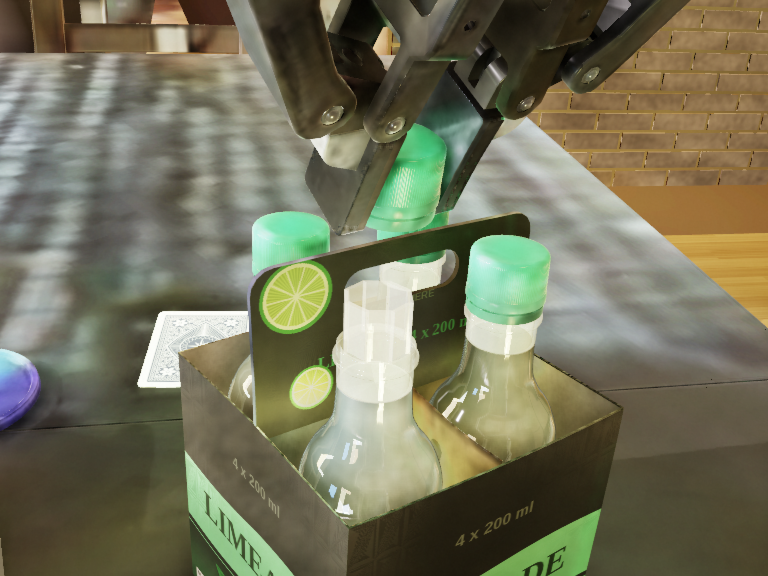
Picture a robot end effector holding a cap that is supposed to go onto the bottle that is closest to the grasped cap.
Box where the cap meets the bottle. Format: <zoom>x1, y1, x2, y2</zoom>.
<zoom>300, 120, 530, 350</zoom>
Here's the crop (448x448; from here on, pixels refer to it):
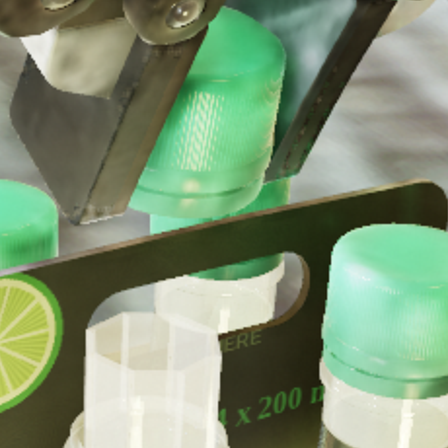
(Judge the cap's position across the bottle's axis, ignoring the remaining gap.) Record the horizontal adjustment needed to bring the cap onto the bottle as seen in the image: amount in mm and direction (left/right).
2 mm left
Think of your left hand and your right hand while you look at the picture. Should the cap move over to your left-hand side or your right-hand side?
It should move over to the left-hand side.
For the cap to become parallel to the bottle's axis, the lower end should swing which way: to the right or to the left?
Right
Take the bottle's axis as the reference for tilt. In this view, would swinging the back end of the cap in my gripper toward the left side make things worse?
No
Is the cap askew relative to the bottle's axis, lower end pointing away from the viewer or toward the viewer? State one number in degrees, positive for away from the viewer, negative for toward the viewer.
+7.8
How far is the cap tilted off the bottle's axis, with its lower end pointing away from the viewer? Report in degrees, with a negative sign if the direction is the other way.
+7.8
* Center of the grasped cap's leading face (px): (172, 171)
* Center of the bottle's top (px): (152, 342)
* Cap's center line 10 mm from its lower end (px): (181, 107)
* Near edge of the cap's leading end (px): (169, 218)
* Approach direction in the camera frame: [-0.04, 0.89, 0.46]
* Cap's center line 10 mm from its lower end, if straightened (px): (175, 103)
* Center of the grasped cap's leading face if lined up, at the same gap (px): (161, 167)
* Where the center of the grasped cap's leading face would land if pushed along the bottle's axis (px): (163, 347)
